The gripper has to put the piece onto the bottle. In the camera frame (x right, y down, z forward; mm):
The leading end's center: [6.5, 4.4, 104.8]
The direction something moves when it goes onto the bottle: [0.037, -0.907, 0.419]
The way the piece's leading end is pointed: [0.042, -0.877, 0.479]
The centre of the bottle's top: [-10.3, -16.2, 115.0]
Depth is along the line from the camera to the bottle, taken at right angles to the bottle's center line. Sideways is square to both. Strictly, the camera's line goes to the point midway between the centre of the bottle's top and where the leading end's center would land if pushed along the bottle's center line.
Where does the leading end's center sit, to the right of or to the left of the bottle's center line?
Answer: Right
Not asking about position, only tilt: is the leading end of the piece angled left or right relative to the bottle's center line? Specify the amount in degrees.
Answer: 0°
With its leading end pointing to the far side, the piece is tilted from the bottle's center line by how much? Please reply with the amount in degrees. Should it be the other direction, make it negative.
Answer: 4
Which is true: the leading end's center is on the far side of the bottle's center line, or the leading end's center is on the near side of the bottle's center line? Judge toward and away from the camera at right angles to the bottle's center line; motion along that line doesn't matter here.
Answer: Near side
